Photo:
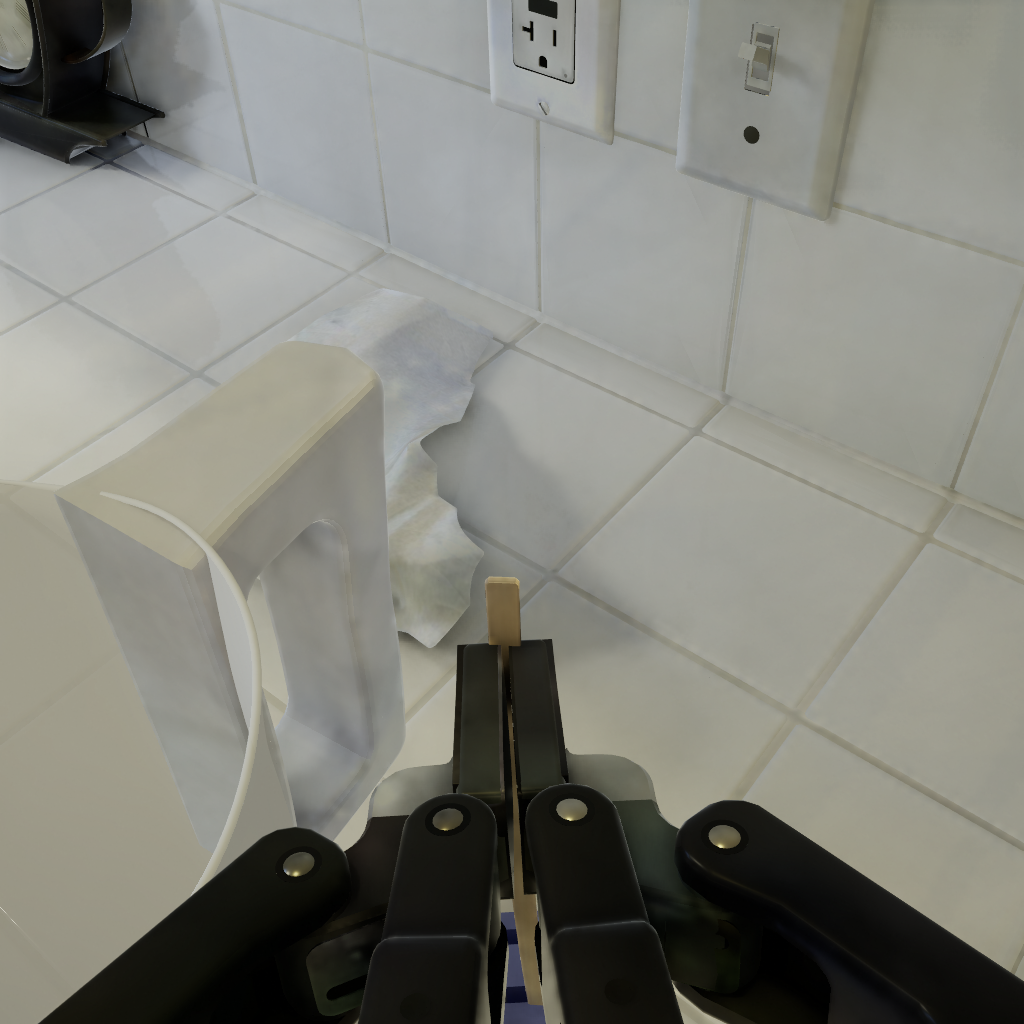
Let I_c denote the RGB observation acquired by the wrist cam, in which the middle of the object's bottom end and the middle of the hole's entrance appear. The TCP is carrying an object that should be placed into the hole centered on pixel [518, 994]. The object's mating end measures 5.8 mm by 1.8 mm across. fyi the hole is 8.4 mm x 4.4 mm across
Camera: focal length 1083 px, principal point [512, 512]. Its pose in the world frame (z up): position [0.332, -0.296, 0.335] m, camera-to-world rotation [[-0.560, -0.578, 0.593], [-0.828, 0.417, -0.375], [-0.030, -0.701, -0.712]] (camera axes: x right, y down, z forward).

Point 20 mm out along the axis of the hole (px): [516, 965]
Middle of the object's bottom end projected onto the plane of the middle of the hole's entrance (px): [537, 1010]
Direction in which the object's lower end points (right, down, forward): [0.05, 0.69, 0.72]
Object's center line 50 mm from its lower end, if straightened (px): [534, 923]
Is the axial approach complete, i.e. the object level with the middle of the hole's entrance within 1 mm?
No
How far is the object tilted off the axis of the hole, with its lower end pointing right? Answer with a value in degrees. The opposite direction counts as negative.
1
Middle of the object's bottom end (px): [537, 1002]
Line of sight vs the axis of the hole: 21°
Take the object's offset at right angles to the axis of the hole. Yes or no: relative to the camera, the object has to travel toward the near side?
No
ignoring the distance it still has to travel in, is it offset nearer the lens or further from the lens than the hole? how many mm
nearer the lens, 4.7 mm
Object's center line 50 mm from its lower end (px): [531, 926]
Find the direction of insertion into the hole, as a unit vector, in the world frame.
[0.00, 0.00, -1.00]
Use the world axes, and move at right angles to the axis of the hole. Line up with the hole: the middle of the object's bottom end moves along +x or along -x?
+x
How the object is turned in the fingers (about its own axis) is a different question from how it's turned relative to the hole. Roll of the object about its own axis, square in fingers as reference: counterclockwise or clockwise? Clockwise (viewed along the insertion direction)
Clockwise
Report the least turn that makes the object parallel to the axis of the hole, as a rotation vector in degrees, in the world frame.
[1, 0, 0]
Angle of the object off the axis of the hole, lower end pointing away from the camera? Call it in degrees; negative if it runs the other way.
1
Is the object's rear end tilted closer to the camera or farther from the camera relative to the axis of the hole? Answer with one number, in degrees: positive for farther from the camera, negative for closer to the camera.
-1
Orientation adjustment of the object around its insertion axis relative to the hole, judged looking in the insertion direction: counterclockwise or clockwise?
counterclockwise
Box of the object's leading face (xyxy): [527, 999, 547, 1005]
